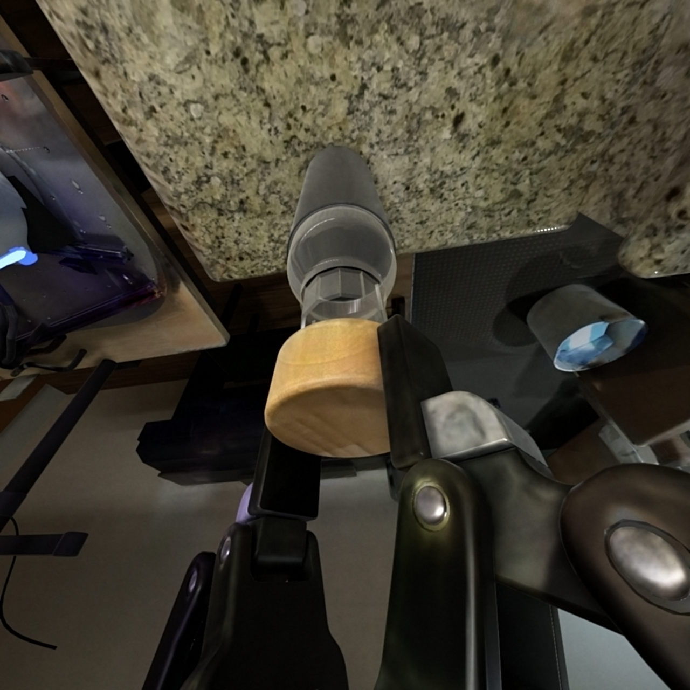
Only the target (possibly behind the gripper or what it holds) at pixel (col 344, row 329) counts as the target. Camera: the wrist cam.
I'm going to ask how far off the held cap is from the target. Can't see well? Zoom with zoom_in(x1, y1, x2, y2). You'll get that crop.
zoom_in(180, 150, 510, 480)
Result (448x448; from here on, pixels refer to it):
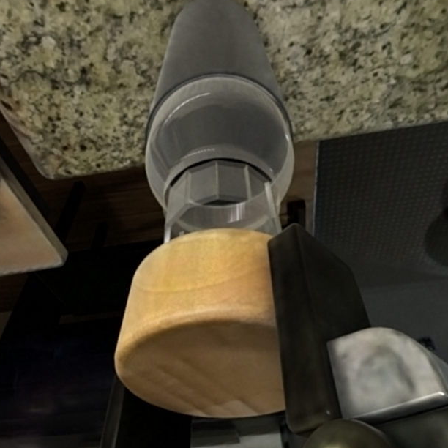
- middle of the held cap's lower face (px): (226, 297)
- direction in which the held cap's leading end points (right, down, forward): [0.00, -0.72, 0.69]
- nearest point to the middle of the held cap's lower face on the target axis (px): (225, 322)
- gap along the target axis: 33 mm
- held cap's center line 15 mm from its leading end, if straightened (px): (228, 347)
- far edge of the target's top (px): (224, 282)
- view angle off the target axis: 44°
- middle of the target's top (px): (222, 243)
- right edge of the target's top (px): (282, 241)
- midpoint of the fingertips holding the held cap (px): (221, 303)

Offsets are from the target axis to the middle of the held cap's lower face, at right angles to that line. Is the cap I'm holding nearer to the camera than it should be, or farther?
It's nearer than it should be.

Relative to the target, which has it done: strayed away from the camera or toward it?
toward
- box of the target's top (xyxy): [163, 194, 282, 281]
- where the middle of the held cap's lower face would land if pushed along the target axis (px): (222, 218)
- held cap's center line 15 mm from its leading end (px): (226, 346)
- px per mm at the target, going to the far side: 2.0
